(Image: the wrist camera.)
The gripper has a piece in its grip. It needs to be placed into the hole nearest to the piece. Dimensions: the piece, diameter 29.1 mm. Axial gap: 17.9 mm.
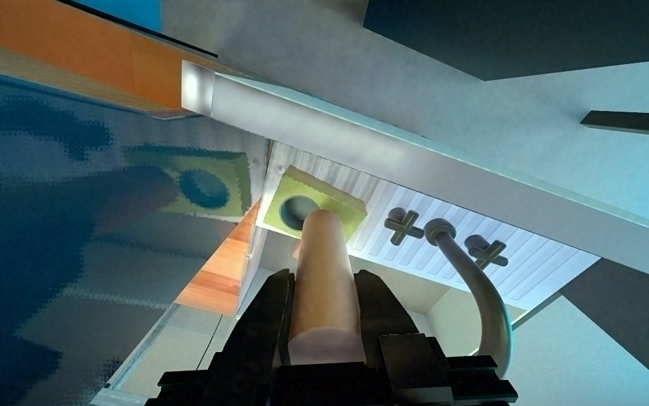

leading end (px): (322, 226)
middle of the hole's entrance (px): (299, 214)
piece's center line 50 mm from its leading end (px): (324, 274)
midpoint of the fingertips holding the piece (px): (324, 282)
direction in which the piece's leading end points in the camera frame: [-0.03, -0.40, 0.92]
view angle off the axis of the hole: 32 degrees
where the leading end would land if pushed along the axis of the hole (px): (323, 214)
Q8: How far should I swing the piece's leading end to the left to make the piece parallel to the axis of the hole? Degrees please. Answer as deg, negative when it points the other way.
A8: -4
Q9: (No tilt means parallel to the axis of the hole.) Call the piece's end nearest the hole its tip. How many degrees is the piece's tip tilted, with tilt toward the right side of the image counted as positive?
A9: -4°
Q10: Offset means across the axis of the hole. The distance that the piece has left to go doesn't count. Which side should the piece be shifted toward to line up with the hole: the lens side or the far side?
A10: the far side
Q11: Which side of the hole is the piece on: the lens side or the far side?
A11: the lens side
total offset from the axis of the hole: 20.1 mm
